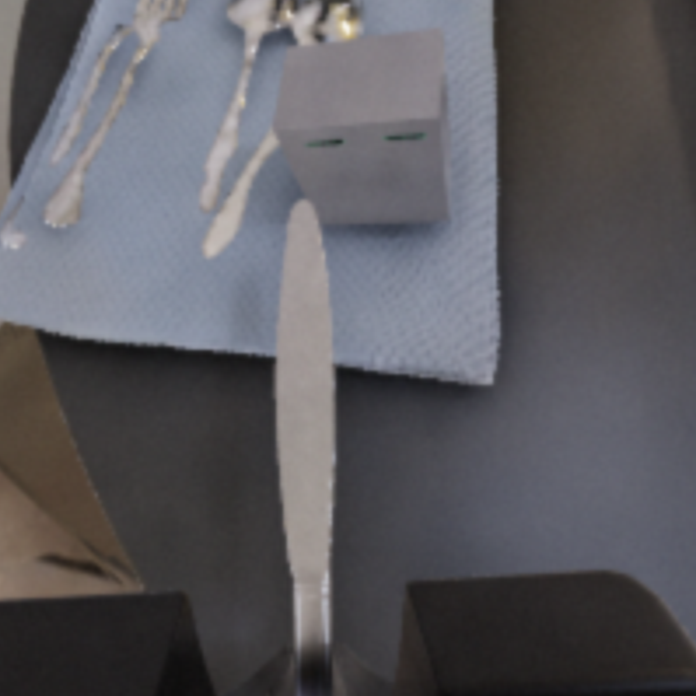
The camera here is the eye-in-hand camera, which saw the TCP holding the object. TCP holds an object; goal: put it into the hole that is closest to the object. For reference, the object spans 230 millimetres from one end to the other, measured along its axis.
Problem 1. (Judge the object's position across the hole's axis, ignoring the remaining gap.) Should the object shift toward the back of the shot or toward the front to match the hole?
Toward the front
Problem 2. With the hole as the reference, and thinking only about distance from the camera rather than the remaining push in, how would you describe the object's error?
Further from the camera than the target
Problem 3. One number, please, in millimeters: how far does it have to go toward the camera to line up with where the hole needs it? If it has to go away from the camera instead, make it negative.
+7 mm
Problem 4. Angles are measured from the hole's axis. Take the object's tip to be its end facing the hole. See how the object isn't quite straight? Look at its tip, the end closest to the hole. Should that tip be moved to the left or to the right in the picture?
Right
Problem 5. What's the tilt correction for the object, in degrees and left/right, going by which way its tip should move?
9° right
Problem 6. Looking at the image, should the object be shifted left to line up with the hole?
No
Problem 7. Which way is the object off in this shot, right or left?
It's off to the left.
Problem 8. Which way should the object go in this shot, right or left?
It should go right.
